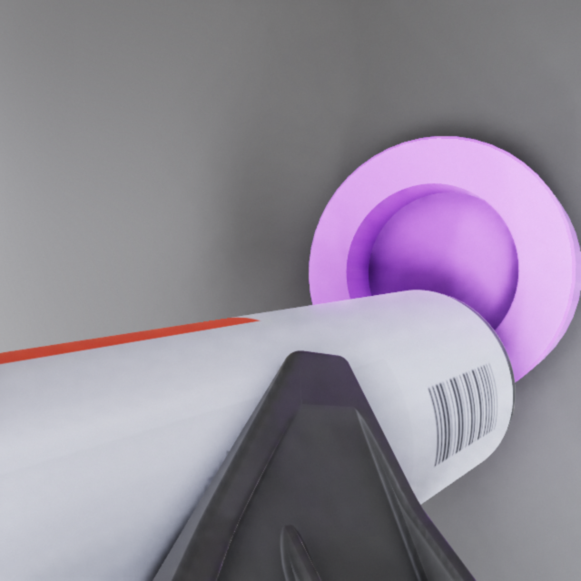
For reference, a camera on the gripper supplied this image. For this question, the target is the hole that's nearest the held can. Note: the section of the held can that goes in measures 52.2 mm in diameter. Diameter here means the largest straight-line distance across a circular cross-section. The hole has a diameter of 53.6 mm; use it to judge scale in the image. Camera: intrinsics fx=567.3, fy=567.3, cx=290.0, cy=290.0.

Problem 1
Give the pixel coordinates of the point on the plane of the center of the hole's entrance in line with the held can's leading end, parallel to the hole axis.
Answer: (438, 374)
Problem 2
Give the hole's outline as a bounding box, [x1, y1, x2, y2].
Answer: [346, 183, 518, 358]
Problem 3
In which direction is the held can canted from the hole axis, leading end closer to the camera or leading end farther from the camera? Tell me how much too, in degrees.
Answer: closer, 13.2 degrees
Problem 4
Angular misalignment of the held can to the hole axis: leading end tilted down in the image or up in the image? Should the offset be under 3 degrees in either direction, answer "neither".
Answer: neither
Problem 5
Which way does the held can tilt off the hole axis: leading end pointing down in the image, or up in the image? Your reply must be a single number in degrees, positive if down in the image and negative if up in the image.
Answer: -1.9
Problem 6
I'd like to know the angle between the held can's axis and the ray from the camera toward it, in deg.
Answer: 32.2 degrees
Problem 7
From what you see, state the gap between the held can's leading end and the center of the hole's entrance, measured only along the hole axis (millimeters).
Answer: 11 mm
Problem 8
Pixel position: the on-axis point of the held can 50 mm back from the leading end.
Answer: (315, 422)
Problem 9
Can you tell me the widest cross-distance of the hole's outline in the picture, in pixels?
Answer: 175 px
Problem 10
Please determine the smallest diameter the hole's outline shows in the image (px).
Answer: 171 px
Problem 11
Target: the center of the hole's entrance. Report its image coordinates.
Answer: (425, 271)
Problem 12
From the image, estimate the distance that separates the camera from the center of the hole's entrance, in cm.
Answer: 17.9 cm
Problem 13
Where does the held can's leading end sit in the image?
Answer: (427, 379)
